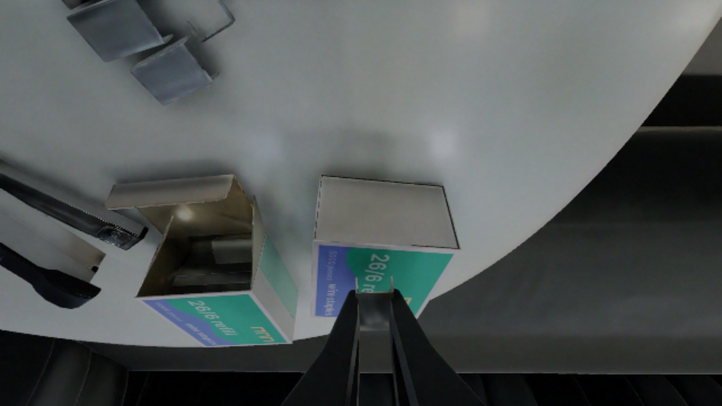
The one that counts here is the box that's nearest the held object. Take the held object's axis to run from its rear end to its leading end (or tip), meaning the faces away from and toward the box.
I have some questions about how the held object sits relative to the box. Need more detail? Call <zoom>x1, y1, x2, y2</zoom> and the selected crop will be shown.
<zoom>190, 16, 580, 406</zoom>
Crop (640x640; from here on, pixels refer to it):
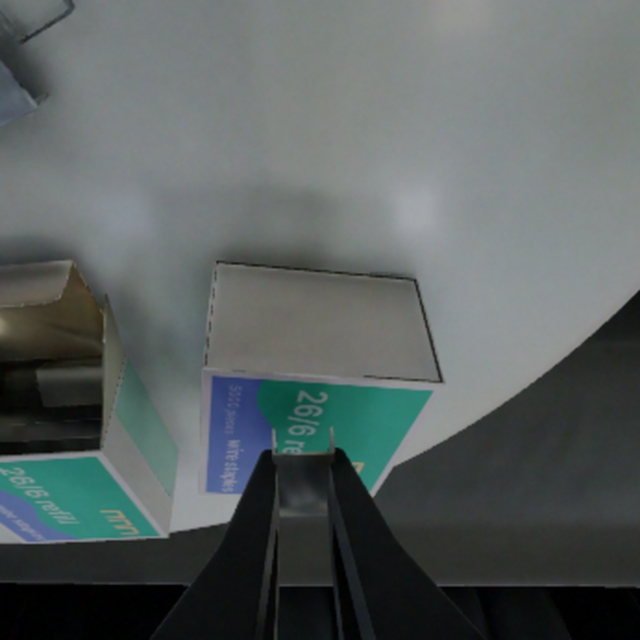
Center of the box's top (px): x=302, y=449
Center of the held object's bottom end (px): x=302, y=462
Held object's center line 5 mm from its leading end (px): x=303, y=484
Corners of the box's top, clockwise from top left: x=200, y=368, x=448, y=385, x=370, y=503, x=197, y=495
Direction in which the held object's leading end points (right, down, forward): [-0.01, -0.72, 0.70]
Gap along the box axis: 10.6 mm
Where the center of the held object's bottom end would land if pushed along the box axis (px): x=300, y=420

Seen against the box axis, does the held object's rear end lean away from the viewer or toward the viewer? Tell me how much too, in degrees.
1.8° toward

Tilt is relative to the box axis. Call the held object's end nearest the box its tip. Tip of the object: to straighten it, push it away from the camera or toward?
Toward

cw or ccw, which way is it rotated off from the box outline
ccw

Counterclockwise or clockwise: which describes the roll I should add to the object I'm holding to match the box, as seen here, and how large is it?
Clockwise, 9.2°.

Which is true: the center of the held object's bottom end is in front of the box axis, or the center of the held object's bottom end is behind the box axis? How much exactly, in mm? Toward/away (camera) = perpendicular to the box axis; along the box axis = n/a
14.4 mm in front
